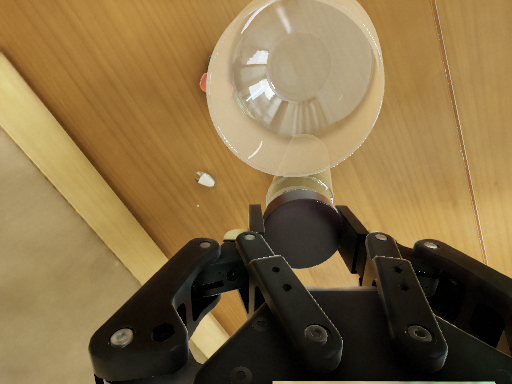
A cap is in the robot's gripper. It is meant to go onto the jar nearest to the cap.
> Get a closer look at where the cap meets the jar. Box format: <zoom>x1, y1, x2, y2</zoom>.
<zoom>220, 160, 350, 290</zoom>
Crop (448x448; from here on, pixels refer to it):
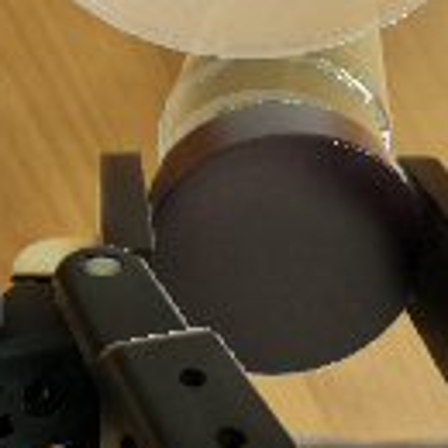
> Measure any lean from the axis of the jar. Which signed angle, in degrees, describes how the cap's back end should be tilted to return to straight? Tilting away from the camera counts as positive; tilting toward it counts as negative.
+5°
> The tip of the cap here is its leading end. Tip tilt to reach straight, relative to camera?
5° toward the camera.
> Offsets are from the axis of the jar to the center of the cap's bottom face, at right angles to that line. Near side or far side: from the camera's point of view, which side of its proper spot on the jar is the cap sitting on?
Far side
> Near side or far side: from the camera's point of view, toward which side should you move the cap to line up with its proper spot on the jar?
Near side
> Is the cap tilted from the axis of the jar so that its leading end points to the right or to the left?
left
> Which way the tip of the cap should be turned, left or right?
It should be turned to the right.
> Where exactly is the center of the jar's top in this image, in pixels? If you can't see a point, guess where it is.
x=270, y=188
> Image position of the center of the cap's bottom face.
x=271, y=222
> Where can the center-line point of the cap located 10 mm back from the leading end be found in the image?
x=282, y=256
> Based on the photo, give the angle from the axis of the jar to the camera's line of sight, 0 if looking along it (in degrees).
34
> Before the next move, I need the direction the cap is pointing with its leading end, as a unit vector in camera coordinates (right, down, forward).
[-0.03, -0.42, 0.91]
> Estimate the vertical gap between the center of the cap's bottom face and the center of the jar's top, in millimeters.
6.6
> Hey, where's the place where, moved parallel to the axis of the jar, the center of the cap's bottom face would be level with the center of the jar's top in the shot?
x=273, y=199
